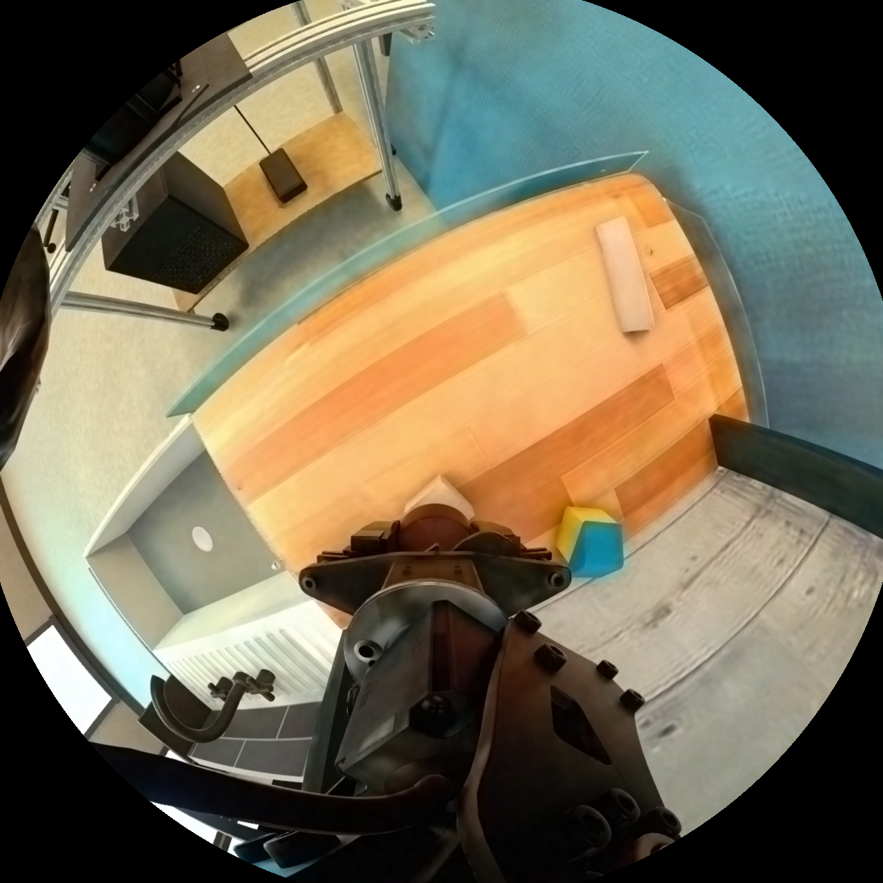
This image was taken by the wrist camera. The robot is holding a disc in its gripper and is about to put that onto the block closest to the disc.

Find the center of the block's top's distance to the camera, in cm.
18.6 cm

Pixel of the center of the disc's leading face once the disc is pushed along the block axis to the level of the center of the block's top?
[435, 525]

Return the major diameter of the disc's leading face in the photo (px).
72

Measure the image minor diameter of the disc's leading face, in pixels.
58

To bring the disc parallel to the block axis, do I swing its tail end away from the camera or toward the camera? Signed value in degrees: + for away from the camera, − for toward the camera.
-8.3

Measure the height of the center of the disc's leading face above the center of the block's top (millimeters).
9.7

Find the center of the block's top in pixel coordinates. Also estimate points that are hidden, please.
[439, 514]

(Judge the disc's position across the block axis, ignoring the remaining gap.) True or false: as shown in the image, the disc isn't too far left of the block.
False

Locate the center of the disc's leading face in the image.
[435, 533]

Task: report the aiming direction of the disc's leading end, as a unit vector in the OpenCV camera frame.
[-0.02, -0.33, 0.94]

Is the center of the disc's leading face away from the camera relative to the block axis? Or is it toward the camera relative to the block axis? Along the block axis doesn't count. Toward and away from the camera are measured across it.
away
